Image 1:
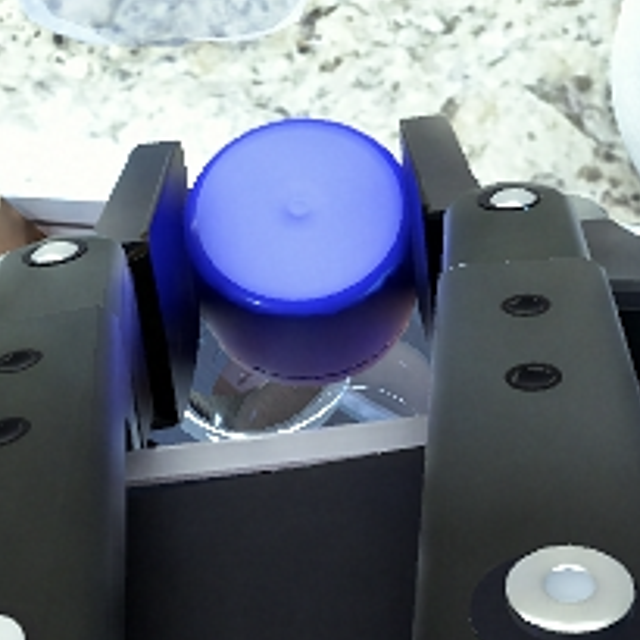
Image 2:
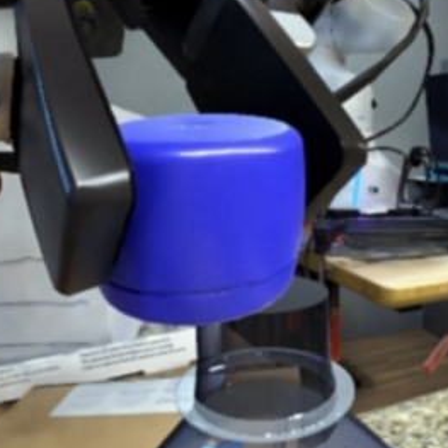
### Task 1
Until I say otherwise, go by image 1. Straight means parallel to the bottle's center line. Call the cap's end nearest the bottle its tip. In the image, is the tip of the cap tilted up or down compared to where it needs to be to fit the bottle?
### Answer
down

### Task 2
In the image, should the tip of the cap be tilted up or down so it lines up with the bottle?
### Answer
up

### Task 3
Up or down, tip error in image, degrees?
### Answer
Down 11.2°

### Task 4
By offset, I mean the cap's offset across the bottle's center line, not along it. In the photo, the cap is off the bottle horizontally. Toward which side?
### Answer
The right side

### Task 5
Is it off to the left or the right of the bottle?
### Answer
right

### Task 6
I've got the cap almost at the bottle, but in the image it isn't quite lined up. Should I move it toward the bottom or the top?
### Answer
bottom

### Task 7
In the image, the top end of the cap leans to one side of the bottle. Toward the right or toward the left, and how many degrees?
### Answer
Toward the right, 4.7°

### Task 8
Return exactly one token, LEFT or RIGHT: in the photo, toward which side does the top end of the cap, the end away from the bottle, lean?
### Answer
RIGHT

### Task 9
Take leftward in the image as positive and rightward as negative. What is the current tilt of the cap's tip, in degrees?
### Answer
4.7°
